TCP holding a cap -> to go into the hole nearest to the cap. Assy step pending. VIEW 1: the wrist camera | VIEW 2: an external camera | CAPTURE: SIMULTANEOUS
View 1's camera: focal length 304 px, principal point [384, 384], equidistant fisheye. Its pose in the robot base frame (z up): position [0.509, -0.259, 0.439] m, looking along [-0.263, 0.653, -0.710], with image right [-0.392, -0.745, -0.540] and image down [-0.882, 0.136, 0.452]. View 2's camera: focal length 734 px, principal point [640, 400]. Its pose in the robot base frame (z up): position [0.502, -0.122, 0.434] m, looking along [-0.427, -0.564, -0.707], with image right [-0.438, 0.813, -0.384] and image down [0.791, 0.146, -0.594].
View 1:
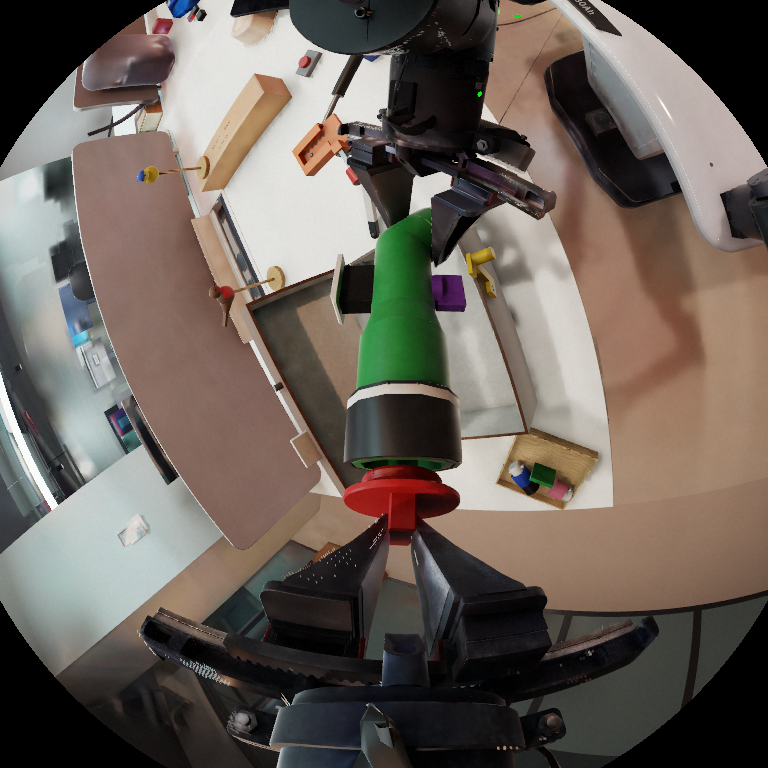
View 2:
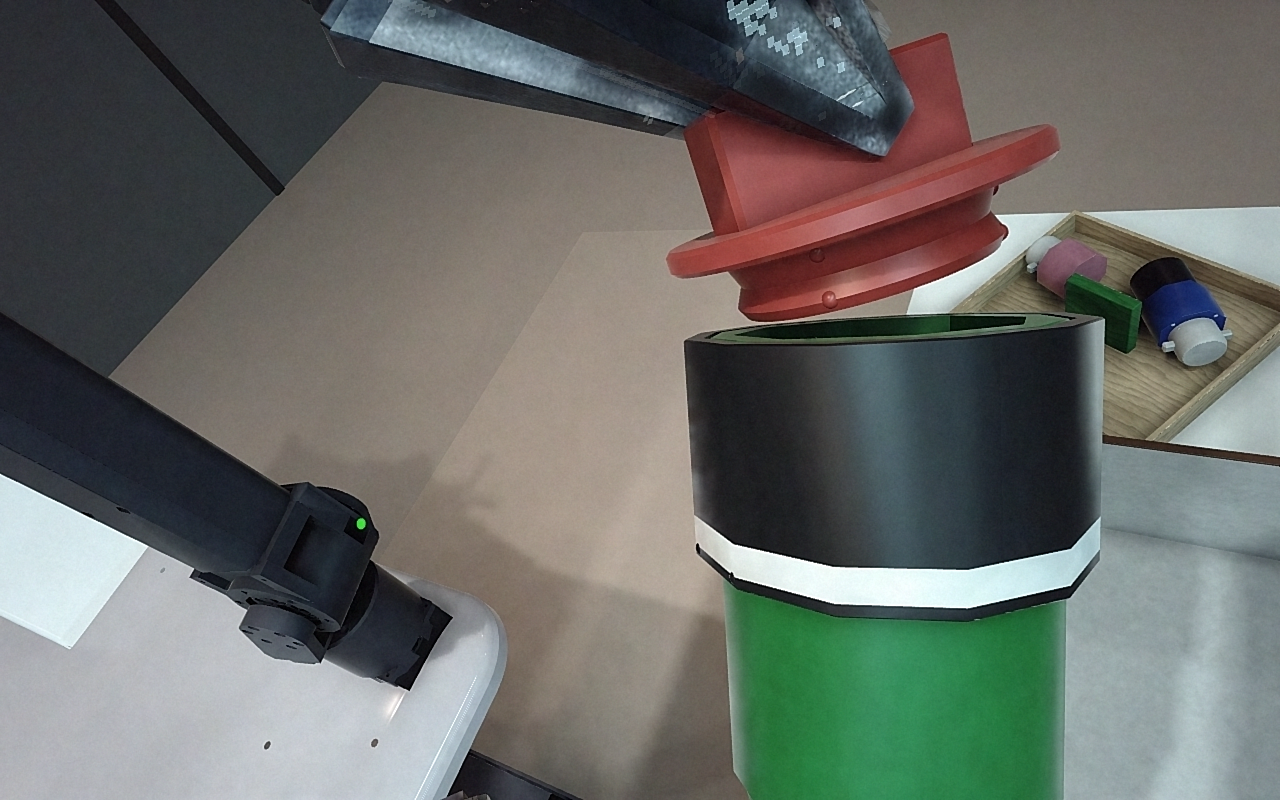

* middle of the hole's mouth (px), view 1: [402, 466]
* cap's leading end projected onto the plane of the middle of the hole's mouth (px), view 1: [402, 465]

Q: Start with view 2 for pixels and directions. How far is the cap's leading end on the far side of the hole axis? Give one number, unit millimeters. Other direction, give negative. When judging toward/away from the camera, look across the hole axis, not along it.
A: -1.3

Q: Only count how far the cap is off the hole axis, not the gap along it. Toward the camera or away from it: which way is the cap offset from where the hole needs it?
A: Toward
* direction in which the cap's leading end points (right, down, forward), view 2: [0.33, 0.92, 0.22]
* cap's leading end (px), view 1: [402, 480]
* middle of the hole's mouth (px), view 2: [877, 325]
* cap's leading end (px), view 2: [866, 278]
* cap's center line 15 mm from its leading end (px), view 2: [841, 185]

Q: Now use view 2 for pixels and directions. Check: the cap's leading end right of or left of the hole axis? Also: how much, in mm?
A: left, 1.5 mm

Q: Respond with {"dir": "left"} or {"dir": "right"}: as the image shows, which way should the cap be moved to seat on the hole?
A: {"dir": "right"}
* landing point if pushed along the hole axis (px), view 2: [867, 326]
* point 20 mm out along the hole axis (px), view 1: [402, 504]

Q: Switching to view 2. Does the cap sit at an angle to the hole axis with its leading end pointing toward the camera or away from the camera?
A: away

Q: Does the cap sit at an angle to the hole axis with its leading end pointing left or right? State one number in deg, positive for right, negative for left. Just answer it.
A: 13

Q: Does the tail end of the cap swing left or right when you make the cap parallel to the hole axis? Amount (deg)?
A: right, 13°
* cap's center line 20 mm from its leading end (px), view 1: [400, 517]
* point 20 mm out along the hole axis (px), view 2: [874, 197]

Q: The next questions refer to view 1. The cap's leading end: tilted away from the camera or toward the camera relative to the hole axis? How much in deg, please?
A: away, 16°

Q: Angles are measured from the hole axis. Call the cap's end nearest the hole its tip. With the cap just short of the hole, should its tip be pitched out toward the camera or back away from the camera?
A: Out toward the camera
